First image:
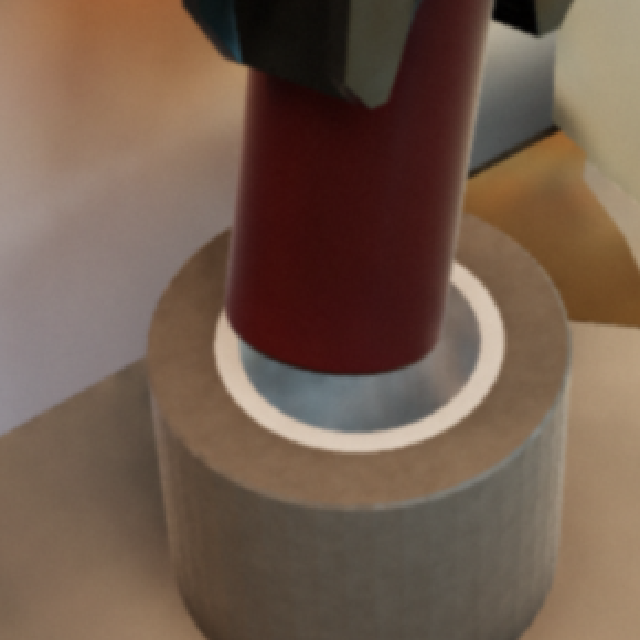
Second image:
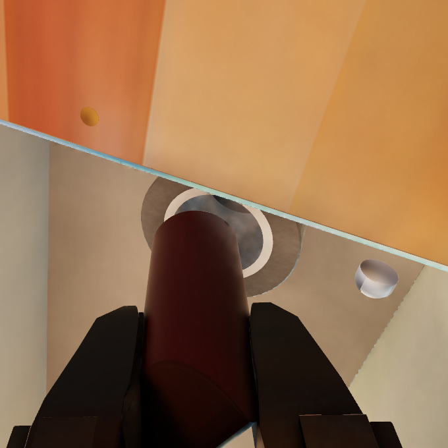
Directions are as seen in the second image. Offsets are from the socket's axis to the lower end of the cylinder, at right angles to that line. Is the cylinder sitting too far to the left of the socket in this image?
Yes
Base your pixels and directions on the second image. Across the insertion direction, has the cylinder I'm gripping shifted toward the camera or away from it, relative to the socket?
It has shifted away from the camera.
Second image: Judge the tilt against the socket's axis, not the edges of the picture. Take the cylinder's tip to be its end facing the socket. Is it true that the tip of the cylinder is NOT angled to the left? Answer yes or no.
no
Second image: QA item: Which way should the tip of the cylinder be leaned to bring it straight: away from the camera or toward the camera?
The tip should be leaned 12.0° toward the camera.
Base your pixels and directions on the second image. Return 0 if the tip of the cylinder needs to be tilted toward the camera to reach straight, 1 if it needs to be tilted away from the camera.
0
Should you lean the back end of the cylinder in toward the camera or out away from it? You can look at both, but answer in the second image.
away
